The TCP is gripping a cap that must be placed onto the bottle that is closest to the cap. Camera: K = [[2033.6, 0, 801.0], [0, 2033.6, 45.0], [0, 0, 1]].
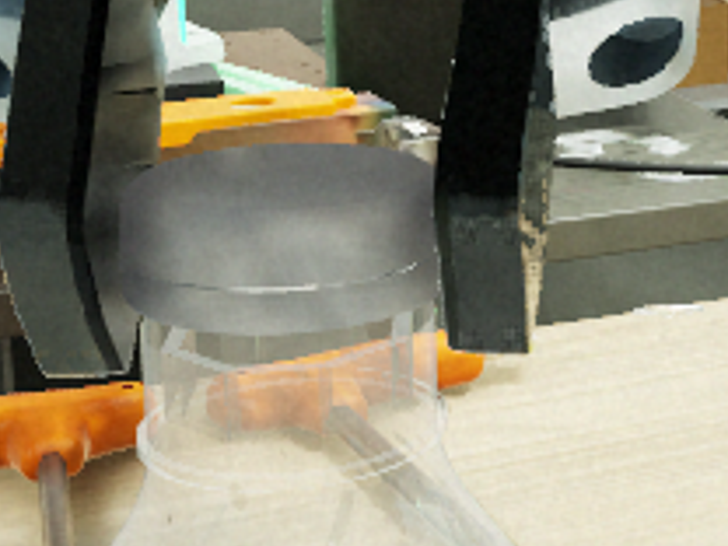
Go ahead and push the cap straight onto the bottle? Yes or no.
Yes. It's lined up and straight, so guide it straight on.
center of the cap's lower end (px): (290, 285)
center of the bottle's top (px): (290, 329)
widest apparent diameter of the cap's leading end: 330 px
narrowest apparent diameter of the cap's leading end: 92 px
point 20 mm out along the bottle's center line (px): (279, 96)
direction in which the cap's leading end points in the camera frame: [-0.01, 0.98, 0.18]
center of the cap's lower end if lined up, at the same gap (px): (287, 280)
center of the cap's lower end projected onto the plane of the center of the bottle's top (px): (292, 335)
